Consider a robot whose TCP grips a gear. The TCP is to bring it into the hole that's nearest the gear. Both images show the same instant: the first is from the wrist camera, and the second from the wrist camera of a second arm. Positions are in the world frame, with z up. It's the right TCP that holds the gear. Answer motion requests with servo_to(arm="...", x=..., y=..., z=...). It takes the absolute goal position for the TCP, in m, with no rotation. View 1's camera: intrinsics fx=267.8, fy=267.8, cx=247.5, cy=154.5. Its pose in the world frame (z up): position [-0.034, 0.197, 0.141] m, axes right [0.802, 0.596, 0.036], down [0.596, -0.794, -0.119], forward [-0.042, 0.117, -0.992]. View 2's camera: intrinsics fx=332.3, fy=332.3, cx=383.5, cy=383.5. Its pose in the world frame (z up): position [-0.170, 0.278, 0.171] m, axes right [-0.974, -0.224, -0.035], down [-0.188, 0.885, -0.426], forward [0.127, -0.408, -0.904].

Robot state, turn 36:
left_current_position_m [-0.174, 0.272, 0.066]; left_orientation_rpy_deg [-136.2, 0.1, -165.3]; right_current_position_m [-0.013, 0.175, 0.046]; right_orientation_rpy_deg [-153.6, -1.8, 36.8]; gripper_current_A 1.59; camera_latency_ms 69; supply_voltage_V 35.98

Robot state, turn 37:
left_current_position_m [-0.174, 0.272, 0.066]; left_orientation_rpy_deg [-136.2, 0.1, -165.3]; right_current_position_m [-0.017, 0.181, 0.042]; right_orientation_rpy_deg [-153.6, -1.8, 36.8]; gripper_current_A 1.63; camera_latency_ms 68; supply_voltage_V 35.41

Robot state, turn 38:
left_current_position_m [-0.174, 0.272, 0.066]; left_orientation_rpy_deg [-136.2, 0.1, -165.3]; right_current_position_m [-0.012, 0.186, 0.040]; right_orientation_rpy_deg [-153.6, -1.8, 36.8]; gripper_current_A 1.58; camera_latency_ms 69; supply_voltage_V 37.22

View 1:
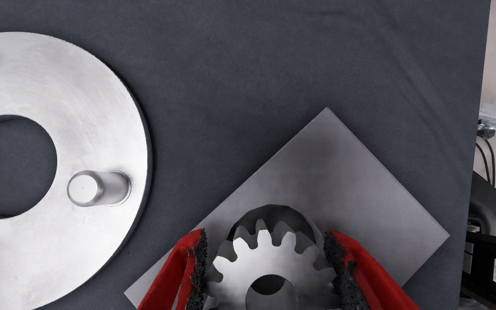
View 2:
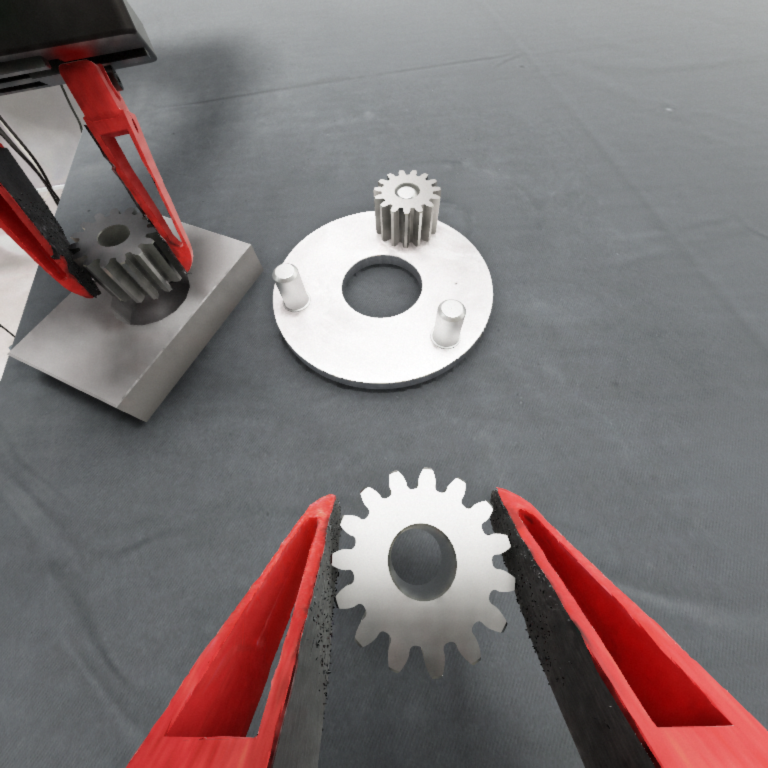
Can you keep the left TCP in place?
servo_to(arm="left", x=-0.174, y=0.272, z=0.066)

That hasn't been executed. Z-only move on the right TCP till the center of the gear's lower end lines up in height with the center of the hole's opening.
servo_to(arm="right", x=-0.012, y=0.186, z=0.030)
